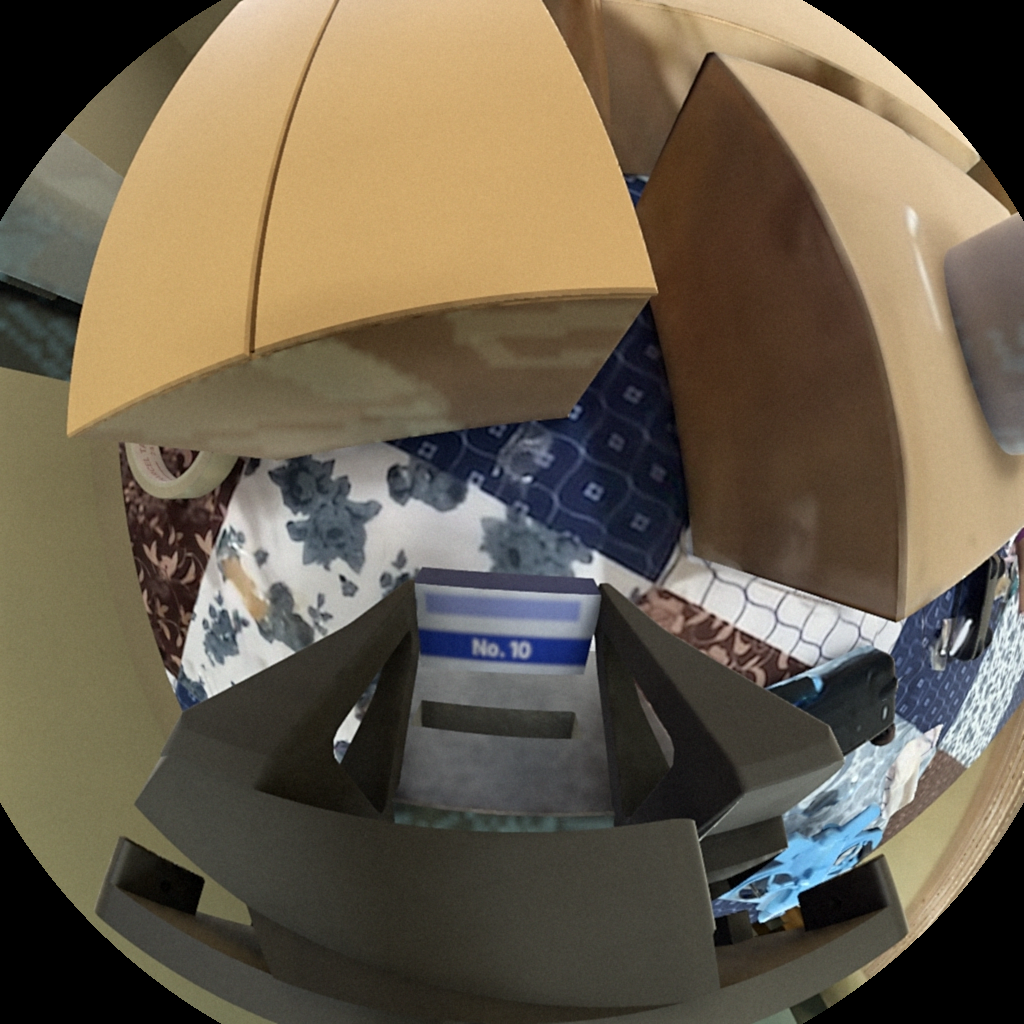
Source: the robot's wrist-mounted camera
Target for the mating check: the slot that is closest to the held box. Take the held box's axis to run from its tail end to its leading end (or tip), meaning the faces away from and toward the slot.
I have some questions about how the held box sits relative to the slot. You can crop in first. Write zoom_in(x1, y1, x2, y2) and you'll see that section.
zoom_in(370, 480, 660, 770)
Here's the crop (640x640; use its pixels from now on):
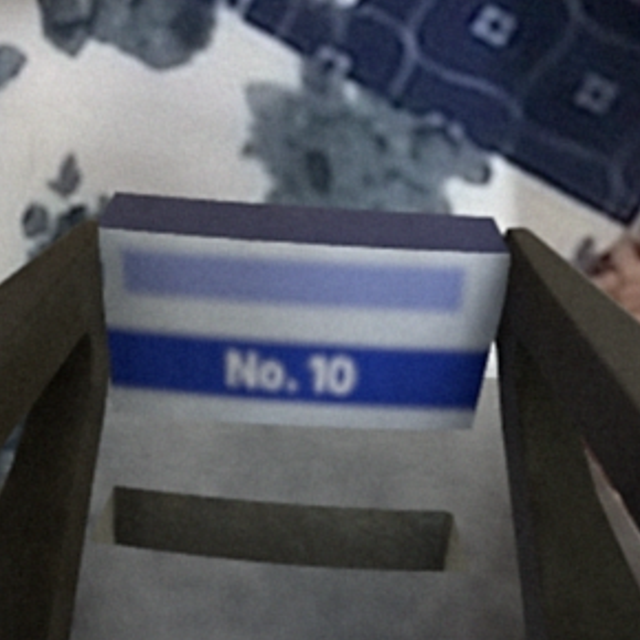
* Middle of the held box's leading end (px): (293, 401)
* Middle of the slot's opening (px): (281, 532)
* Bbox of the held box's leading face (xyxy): [112, 363, 473, 432]
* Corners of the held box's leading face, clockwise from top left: (128, 363), (458, 381), (473, 432), (112, 414)
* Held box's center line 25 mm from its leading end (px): (305, 241)
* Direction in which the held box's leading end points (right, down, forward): [-0.07, 0.97, 0.24]
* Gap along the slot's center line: 23.9 mm
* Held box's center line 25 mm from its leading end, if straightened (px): (308, 230)
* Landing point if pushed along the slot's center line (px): (282, 541)

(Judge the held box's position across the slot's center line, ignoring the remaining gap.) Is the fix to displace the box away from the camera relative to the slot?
Yes

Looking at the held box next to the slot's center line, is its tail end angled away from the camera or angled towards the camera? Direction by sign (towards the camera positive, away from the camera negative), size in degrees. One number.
+10.9

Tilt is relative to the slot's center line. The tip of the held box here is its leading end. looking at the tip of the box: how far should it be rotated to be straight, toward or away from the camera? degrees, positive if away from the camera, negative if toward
-10.9°

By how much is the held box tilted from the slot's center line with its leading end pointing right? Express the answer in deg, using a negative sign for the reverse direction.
+0.6

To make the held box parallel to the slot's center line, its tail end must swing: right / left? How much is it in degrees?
Right, 0.6 deg
